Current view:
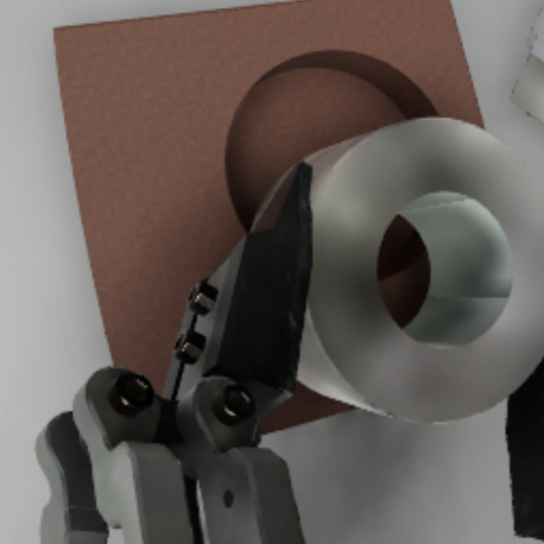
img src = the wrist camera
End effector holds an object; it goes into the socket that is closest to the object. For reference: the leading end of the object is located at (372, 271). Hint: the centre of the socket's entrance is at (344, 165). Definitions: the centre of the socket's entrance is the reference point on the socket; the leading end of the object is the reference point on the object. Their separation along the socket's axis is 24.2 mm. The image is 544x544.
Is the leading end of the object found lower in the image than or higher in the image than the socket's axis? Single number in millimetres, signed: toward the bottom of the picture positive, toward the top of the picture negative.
+27.8

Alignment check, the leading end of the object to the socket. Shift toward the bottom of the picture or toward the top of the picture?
up

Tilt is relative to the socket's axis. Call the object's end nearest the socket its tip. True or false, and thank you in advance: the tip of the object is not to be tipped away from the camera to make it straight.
False

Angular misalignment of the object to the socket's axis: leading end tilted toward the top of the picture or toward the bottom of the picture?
up

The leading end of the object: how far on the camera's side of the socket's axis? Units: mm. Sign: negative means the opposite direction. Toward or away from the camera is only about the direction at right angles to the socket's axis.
+8.4

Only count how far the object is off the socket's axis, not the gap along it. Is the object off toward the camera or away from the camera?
toward the camera

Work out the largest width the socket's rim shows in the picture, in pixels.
240 px

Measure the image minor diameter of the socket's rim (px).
224 px

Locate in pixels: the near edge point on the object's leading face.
(247, 303)

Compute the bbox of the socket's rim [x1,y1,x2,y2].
[224, 50, 453, 286]

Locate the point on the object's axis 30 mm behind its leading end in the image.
(441, 270)

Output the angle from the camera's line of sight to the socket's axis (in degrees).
20.4 degrees

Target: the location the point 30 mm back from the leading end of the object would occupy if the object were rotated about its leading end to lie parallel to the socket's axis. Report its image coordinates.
(425, 269)

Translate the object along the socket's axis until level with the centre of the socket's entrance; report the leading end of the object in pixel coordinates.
(339, 272)
